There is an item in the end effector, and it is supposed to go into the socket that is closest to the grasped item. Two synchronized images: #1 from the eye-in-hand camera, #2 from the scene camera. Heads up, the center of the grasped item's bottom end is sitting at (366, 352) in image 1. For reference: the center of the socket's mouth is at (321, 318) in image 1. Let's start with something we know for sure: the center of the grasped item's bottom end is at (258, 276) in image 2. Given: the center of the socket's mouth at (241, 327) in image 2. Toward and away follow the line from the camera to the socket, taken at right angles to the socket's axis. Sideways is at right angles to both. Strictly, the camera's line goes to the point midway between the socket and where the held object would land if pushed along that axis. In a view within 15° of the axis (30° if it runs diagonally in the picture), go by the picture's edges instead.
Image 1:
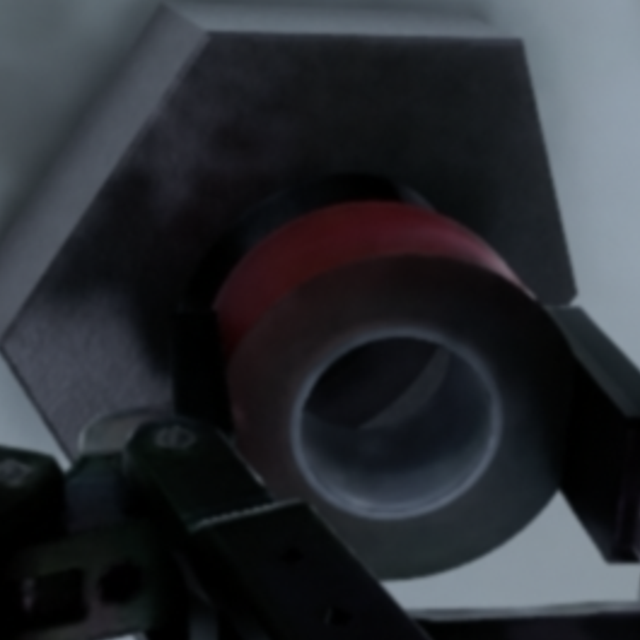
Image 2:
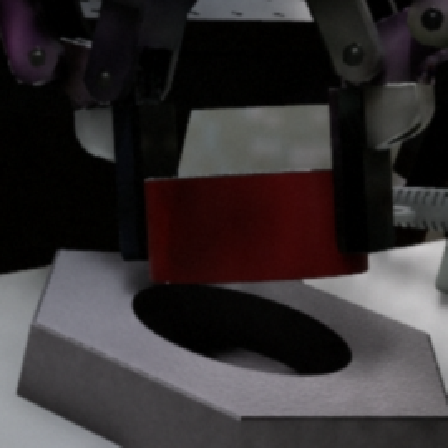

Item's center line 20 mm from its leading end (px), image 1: (391, 410)
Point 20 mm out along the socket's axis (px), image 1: (383, 378)
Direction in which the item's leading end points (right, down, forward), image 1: [-0.02, -0.34, 0.94]
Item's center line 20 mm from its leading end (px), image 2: (253, 192)
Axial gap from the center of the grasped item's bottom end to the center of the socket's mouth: 13.4 mm
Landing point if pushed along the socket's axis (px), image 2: (246, 327)
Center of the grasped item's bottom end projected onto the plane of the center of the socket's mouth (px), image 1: (326, 314)
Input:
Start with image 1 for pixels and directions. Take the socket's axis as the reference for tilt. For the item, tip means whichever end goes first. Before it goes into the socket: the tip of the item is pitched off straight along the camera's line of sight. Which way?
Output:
Away from the lens
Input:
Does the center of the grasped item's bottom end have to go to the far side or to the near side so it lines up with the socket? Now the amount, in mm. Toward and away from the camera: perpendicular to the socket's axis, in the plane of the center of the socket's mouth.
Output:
0.0 mm
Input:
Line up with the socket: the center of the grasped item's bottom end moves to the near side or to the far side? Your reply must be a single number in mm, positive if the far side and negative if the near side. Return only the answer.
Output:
0.0
